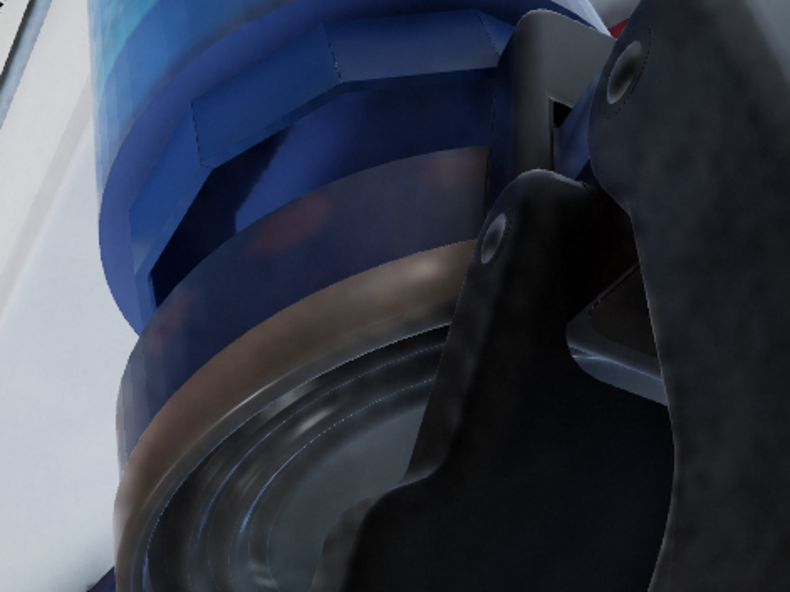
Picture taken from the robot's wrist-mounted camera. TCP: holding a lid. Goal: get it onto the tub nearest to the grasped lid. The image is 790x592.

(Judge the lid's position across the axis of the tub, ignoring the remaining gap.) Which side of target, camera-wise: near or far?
Far.
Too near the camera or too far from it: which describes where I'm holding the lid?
Too far from it.
